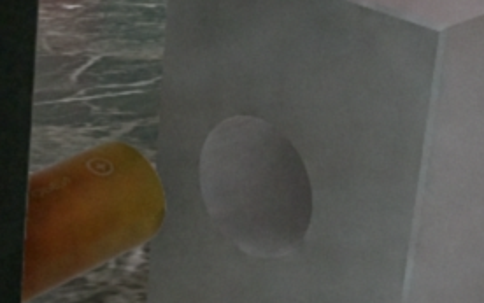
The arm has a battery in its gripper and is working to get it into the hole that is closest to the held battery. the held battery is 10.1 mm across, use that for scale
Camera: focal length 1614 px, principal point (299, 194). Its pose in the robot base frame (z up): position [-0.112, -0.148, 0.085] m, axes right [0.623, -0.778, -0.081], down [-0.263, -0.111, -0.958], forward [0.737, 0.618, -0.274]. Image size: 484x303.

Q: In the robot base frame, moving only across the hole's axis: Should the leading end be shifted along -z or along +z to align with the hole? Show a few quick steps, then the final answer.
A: Move toward the bottom of the picture ≈ 4.1 mm, along [0.00, -0.37, -0.93]
Move to the far side ≈ -1.0 mm, along [0.00, 0.93, -0.37]
z: 4.1 × -0.93 + -1.0 × -0.37 = -3.4 mm
Final answer: -z

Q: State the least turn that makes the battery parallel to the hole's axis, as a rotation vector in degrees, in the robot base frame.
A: [0, 3, 0]

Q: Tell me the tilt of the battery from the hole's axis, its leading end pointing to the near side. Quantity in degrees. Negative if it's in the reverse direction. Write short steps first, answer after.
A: If it were straight, the battery would be seen about 48° from end-on
It's seen about 49° from end-on
Its rear end leans 49 - 48 = 1° to the far side, so its leading end points to the near side
Final answer: 1

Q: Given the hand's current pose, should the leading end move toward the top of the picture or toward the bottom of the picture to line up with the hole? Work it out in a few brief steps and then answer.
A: Leading end at (136, 187), hole at (254, 187)
Gap along the axis ≈ 13.7 mm
Pushed straight in, it lands at (232, 151)
Its miss has a component of 41.5 px toward the top of the picture
Scale that way ≈ 10.03 px/mm
Offset = 41.5 / 10.03 = 4.1 mm
Final answer: Down

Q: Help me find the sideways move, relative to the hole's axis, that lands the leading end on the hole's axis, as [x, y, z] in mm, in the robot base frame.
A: [0.0, -2.4, -3.5]

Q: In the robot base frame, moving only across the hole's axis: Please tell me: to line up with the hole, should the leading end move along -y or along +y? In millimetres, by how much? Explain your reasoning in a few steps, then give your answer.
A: Move toward the bottom of the picture ≈ 4.1 mm, along [0.00, -0.37, -0.93]
Move to the far side ≈ -1.0 mm, along [0.00, 0.93, -0.37]
y: 4.1 × -0.37 + -1.0 × 0.93 = -2.4 mm
Final answer: -y, 2.4 mm

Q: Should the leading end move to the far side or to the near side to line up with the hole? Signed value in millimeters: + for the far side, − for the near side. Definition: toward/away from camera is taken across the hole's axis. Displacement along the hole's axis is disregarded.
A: -1.0

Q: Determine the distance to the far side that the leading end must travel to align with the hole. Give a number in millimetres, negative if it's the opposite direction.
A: -1.0

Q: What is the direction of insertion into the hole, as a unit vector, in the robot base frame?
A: [1.00, 0.00, 0.00]

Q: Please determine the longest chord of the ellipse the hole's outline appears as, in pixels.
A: 147 px

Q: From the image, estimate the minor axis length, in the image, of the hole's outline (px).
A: 106 px

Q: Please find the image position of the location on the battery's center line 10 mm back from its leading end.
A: (59, 222)

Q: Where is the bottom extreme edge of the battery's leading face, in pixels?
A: (158, 235)

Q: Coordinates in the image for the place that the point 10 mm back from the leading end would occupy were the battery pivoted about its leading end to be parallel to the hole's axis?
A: (58, 216)
